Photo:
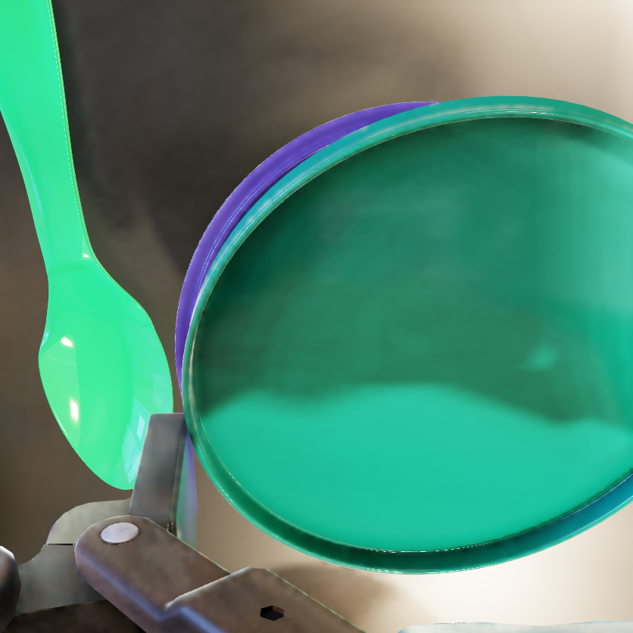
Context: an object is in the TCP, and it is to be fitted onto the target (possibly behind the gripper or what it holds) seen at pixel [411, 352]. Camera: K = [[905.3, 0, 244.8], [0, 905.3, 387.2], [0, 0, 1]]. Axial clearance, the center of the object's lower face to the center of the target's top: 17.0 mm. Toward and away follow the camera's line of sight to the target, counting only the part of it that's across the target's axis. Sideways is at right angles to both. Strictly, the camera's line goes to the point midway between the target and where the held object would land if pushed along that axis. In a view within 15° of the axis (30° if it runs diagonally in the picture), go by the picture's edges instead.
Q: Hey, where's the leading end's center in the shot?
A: (451, 358)
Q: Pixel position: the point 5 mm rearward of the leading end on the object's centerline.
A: (457, 375)
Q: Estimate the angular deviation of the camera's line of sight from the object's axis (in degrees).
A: 36
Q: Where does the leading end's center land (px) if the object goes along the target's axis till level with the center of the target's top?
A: (433, 333)
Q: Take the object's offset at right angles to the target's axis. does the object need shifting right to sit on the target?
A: no
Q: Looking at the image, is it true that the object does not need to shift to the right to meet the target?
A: Yes
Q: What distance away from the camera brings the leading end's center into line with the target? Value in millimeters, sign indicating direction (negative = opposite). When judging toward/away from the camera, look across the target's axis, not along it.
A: 1.0
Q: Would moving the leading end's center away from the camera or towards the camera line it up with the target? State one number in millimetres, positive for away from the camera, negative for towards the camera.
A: 1.0
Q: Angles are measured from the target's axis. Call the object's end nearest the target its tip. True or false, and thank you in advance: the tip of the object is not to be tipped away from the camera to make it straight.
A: False
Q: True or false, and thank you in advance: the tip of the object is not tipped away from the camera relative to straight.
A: True
